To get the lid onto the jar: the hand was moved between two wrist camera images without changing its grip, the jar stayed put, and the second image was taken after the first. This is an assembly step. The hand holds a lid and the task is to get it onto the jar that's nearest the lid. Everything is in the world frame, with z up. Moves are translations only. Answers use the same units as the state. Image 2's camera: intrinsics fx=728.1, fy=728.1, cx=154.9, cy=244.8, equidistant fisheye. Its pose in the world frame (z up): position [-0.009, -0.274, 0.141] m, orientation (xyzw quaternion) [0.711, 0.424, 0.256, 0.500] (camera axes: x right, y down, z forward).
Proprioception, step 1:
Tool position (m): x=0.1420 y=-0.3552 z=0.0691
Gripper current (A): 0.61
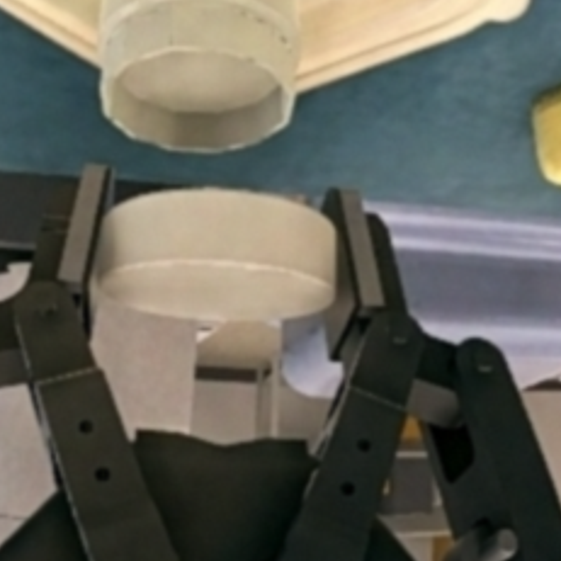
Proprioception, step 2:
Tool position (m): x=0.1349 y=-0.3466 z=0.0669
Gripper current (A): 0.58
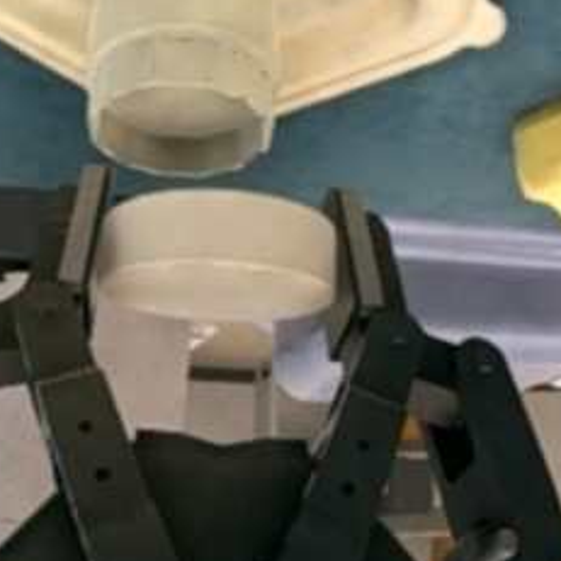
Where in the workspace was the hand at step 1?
x=0.1420 y=-0.3552 z=0.0691
